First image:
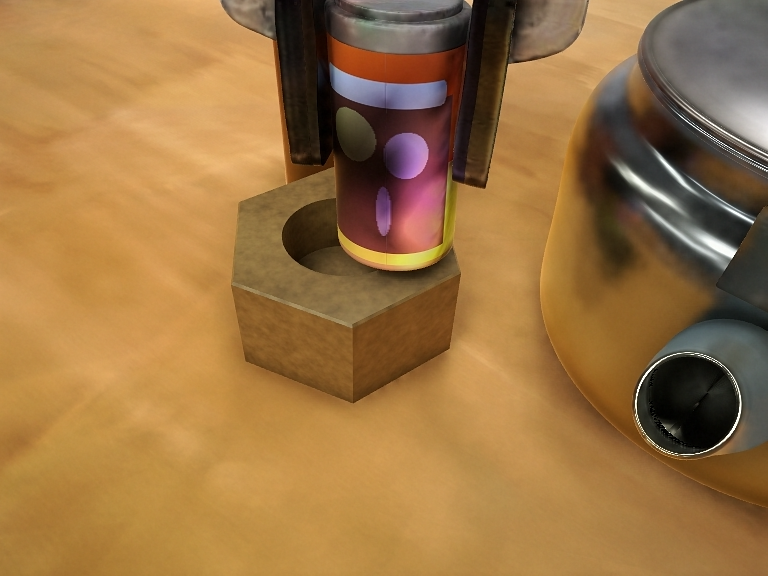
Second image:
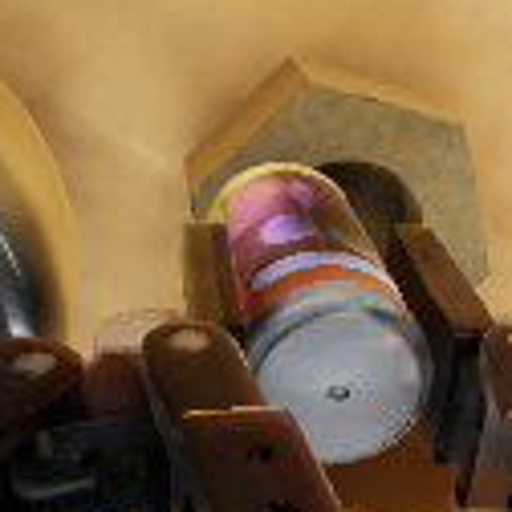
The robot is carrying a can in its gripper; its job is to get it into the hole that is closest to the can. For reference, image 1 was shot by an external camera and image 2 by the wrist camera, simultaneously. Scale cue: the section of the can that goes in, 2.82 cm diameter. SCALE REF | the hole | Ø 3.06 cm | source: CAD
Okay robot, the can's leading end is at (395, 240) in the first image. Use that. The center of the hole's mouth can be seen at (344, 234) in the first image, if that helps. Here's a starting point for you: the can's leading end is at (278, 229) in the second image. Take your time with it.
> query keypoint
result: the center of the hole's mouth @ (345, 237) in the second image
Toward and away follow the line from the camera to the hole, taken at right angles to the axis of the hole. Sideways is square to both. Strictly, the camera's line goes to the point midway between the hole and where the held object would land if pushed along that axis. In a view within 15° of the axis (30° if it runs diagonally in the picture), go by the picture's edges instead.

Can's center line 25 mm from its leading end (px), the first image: (400, 145)
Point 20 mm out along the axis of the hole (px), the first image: (342, 166)
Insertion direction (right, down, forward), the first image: [-0.03, 0.71, 0.70]
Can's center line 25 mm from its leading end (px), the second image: (296, 291)
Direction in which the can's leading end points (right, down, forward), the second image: [0.02, -0.44, 0.90]
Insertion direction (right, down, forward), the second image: [0.03, -0.35, 0.93]
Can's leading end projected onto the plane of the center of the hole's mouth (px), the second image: (277, 226)
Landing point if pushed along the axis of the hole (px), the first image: (394, 246)
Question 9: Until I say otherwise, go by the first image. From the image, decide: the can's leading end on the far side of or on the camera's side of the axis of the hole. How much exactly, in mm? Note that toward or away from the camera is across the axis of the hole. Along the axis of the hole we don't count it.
4.4 mm to the camera's side
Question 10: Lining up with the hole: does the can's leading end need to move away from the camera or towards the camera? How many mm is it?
4.4 mm away
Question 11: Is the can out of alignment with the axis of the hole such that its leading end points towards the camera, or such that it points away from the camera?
Towards
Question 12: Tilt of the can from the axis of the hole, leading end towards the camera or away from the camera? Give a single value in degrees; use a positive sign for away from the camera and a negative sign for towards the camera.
-5.4
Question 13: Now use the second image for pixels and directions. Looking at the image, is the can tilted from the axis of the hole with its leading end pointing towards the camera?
Yes
